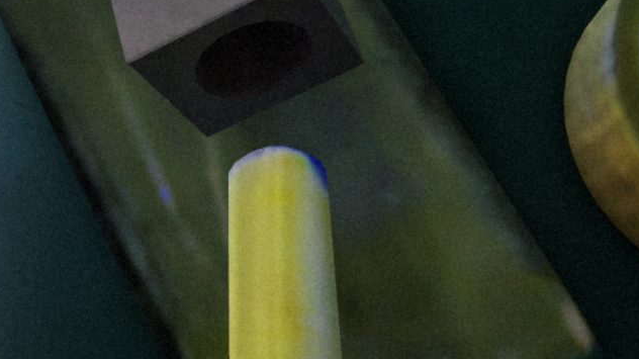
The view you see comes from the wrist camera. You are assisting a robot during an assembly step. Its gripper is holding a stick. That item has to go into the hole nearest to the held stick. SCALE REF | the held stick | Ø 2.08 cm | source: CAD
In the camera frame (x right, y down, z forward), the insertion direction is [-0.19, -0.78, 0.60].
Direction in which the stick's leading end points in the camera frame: [0.06, -0.74, 0.67]
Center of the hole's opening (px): (254, 61)
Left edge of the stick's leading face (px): (236, 172)
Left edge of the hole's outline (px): (195, 80)
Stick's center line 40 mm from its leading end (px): (284, 333)

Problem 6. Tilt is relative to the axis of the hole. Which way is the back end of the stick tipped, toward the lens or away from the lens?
Toward the lens
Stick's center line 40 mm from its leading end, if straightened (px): (332, 338)

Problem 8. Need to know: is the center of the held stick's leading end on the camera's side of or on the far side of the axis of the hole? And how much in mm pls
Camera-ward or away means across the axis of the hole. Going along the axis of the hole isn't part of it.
Far side, 14.0 mm

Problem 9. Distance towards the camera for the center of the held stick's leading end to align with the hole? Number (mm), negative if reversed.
14.0
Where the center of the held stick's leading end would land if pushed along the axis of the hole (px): (255, 98)
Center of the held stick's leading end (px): (276, 166)

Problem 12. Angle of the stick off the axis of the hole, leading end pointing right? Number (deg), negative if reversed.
12

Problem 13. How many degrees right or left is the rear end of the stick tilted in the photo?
12° left.
